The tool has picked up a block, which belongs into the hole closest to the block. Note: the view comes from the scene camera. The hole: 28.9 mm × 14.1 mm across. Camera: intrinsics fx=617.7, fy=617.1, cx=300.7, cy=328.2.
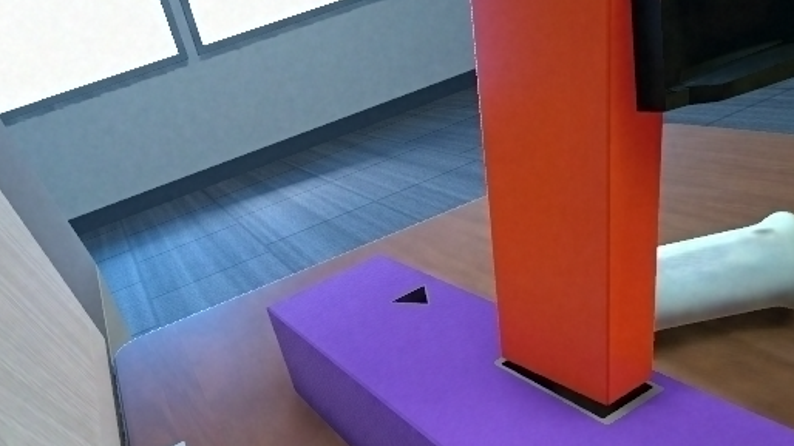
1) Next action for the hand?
Swing the block's top 3 degrees to the left and 3 degrees toward the viewer, pivoting on its leading end. Twist it 3 degrees clockwise, as seen from its top. Then slide it straight in.
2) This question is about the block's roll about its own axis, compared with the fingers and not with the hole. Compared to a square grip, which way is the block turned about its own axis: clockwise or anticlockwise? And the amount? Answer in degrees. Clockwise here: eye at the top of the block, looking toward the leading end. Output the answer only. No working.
1 degree anticlockwise
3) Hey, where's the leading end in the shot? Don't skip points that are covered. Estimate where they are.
[571, 367]
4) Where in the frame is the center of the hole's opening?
[571, 374]
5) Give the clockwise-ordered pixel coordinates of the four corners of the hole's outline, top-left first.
[500, 363], [546, 337], [654, 386], [602, 419]
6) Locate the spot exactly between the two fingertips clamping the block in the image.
[556, 36]
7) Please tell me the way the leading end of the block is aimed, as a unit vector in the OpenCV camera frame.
[0.22, 0.87, 0.44]
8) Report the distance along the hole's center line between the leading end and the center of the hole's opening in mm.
1.8 mm
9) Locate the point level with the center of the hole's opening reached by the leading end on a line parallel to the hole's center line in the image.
[572, 374]
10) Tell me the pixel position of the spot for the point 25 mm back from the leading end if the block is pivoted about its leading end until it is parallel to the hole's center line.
[562, 264]
